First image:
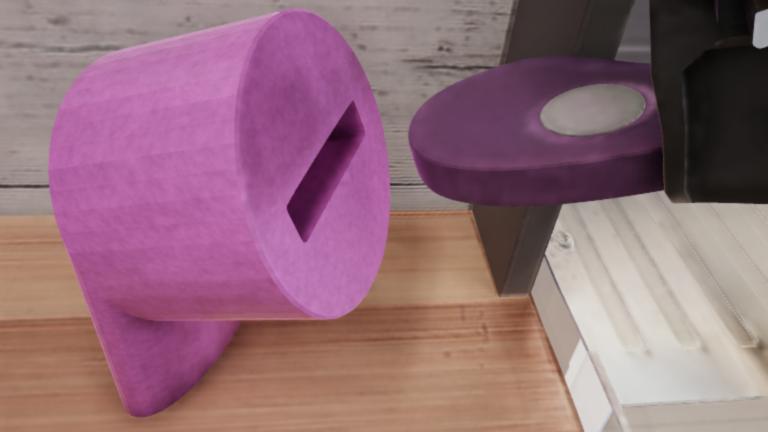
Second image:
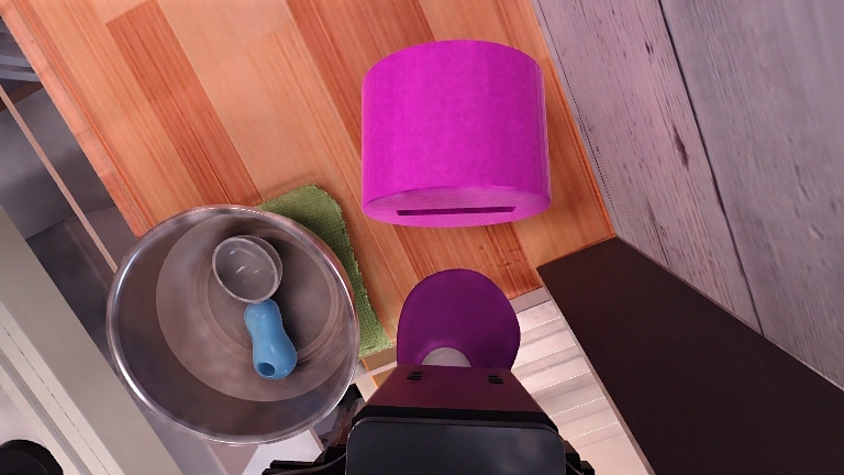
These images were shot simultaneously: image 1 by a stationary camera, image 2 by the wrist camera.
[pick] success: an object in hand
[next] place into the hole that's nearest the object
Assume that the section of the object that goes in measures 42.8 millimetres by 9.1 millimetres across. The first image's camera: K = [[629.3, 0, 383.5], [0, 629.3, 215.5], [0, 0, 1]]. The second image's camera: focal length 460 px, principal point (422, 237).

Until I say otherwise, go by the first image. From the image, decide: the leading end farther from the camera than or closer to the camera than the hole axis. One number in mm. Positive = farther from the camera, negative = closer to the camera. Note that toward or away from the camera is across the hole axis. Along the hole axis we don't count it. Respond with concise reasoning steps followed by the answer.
The first image: leading end at (415, 136), hole at (330, 165)
The second image: leading end at (457, 268), hole at (455, 211)
Let g be the gap along the axis, d the offset away from the first image's camera, and s the offset downward in the first image
s ≈ -4.0 mm
In the first image it looks 18.5 mm out along the axis: 0.88 g + 0.47 d + 0.01 s = 18.5
In the second image it looks 0.2 mm across the axis (right is positive): 0.86 d - 0.51 s = 0.2
Solving: g = 22.2 mm, d = -2.1 mm
Answer: -2.1

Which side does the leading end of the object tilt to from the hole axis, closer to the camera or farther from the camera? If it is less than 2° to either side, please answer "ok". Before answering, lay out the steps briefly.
If it were straight, the object would be seen about 70° from end-on
It's seen about 69° from end-on
Its rear end leans 70 - 69 = 1° closer to the camera, so its leading end points farther from the camera
Answer: ok

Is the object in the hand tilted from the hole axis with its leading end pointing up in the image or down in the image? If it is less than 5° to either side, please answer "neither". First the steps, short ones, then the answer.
Leading end at (415, 136)
30 mm back along its center line: (561, 120)
If it were straight, that would be at (561, 116)
The difference has a component of 3.5 px down in the image
At about 5.24 px/mm, that's 3.5 / 5.24 = 0.7 mm
Its rear end leans asin(0.7 / 30) = 1° that way, so its leading end points up in the image
Answer: neither

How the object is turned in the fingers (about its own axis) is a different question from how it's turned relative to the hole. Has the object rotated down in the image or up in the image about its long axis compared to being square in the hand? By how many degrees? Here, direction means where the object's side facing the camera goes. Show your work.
Across its leading end, its midline runs from (410, 118) to (421, 153)
Square in the fingers, that would run from (410, 118) to (421, 153)
So it's rolled about 0°
Answer: 0°

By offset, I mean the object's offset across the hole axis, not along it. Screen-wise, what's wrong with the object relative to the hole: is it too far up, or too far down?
It's too far up on the screen.

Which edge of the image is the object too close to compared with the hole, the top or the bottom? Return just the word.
top
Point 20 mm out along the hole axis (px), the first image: (412, 155)
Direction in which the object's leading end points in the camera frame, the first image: [-0.91, 0.05, 0.42]
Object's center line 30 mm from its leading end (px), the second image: (457, 354)
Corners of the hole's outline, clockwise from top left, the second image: (395, 210), (516, 206), (513, 212), (398, 215)
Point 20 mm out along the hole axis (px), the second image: (457, 264)
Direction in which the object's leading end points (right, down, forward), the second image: [0.01, -0.99, 0.14]
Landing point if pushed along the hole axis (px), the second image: (455, 208)
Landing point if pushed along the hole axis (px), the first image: (324, 148)

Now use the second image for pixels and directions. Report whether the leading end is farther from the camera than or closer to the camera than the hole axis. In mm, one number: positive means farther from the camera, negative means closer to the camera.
-4.5

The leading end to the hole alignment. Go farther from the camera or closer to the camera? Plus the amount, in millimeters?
Farther, 4.5 mm
